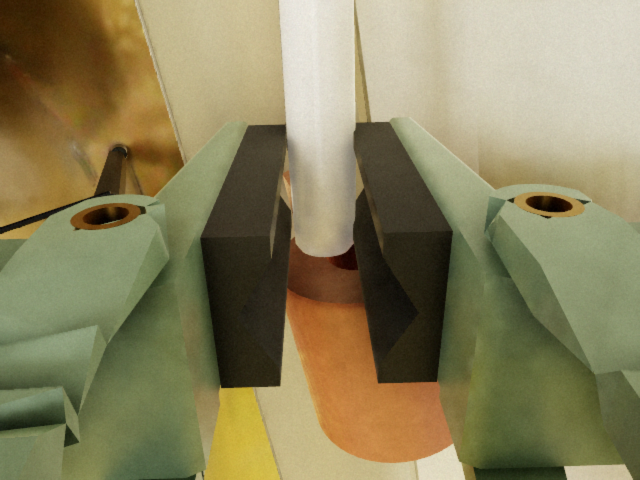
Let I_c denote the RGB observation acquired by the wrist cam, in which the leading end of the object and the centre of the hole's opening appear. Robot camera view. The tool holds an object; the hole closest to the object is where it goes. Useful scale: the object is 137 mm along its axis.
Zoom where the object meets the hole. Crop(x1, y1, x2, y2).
crop(150, 0, 460, 310)
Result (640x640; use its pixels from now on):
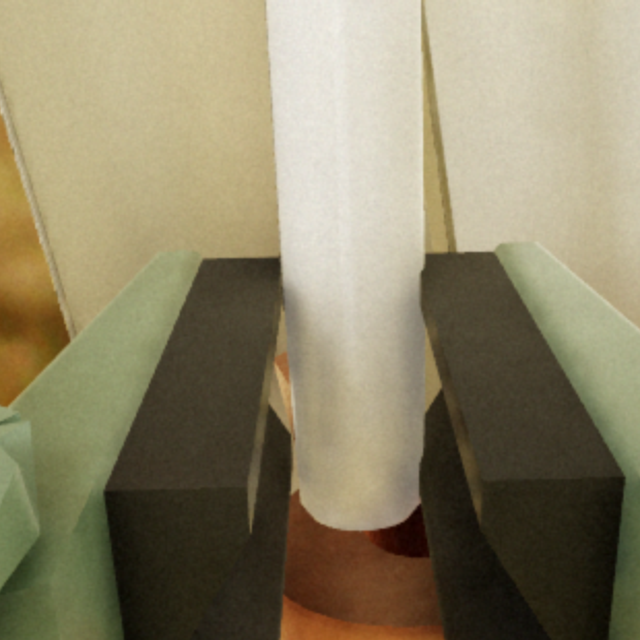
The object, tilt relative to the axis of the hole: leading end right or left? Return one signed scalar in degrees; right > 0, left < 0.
-10
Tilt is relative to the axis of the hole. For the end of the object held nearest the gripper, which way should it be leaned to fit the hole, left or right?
left
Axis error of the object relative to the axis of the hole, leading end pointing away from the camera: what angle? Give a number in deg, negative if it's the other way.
-5
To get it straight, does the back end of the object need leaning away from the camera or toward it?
Toward the camera
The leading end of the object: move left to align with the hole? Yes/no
no
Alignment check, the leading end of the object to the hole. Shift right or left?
right
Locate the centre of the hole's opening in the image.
(448, 510)
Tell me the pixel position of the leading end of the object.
(362, 510)
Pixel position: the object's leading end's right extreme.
(423, 507)
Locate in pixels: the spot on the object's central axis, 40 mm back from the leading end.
(346, 77)
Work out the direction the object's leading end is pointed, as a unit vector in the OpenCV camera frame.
[0.04, 0.92, 0.39]
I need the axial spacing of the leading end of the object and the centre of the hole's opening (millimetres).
2 mm
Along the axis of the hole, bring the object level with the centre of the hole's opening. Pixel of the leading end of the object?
(366, 527)
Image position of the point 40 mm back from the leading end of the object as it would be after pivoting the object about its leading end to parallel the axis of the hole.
(265, 91)
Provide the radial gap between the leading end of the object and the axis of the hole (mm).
8 mm
